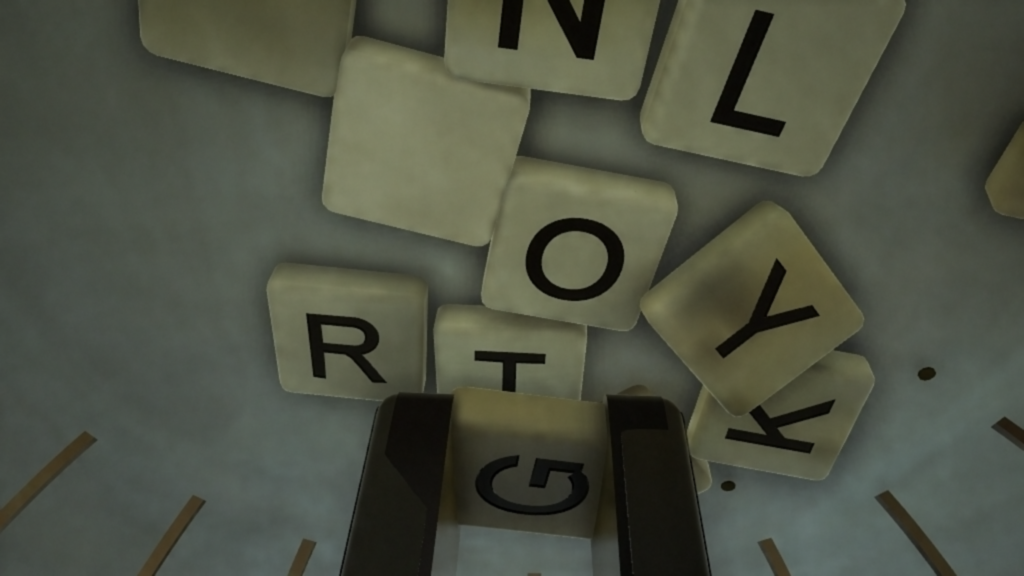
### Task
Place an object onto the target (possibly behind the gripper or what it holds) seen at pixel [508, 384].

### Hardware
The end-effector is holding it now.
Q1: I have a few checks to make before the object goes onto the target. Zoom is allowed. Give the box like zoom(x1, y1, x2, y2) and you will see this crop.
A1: zoom(270, 96, 750, 576)
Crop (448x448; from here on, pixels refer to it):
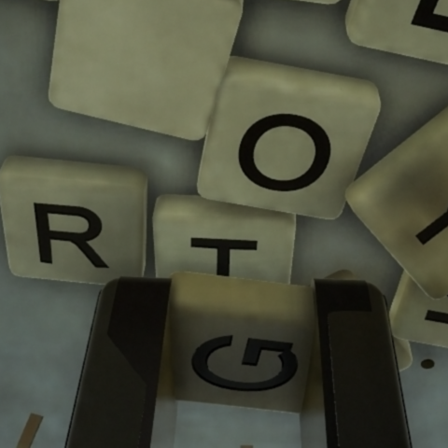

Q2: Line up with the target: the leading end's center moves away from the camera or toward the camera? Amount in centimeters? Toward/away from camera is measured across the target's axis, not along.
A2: Away, 0.61 cm

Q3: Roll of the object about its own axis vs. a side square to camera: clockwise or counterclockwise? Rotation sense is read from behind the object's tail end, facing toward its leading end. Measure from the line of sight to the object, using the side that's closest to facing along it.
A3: Clockwise

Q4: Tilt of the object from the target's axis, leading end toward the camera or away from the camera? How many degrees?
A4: Toward, 4°

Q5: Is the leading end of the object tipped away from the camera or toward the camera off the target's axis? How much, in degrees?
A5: Toward, 4°

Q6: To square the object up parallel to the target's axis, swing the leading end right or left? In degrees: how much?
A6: Right, 1°

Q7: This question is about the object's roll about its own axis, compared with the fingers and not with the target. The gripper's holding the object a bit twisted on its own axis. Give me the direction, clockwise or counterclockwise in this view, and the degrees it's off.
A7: Clockwise, 7°

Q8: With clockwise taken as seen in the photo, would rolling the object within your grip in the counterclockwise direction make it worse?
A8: No

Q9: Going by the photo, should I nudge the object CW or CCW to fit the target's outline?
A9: Nudge it 7° CCW.

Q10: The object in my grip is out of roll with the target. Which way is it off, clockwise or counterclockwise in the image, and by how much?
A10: Clockwise, by 7°.

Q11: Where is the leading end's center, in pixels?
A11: (243, 329)

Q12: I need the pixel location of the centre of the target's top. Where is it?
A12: (222, 269)

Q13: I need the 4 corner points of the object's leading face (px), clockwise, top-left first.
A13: (168, 266), (344, 288), (307, 383), (155, 366)

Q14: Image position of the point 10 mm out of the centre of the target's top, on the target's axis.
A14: (218, 326)

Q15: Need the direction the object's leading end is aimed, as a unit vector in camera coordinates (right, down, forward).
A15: [0.04, -0.67, 0.74]

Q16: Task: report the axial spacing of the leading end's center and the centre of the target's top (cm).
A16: 1.53 cm

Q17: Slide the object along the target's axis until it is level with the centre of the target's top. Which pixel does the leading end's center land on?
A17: (247, 238)

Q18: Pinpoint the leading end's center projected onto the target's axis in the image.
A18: (215, 361)

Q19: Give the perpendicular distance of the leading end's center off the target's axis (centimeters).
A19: 0.68 cm
